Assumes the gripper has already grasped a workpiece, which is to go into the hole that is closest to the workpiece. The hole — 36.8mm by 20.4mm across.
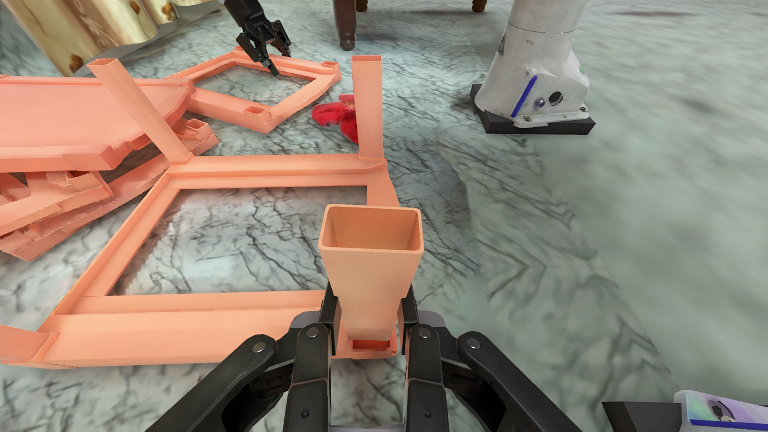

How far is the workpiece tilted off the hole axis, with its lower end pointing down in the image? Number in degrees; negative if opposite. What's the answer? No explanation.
-1.5
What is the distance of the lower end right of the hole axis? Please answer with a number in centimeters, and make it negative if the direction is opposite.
-0.03
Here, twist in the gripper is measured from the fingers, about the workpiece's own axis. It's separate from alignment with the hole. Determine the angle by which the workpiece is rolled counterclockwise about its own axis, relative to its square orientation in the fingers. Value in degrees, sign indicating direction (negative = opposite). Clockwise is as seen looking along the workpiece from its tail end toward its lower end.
-1.7
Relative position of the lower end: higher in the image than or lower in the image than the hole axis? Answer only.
Higher
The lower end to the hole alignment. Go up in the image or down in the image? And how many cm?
Down, 0.49 cm
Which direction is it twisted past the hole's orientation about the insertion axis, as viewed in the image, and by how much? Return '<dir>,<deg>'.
clockwise,2.7
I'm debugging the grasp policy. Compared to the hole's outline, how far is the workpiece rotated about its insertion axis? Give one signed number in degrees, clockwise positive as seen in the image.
2.7°
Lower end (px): [369, 327]
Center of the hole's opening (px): [370, 336]
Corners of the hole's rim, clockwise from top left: [350, 325], [390, 323], [391, 348], [349, 349]
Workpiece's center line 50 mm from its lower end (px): [370, 311]
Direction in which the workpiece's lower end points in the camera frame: [-0.05, 0.60, 0.80]
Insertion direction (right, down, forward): [0.00, 0.62, 0.78]
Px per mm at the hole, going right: 1.1
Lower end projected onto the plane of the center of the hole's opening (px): [370, 330]
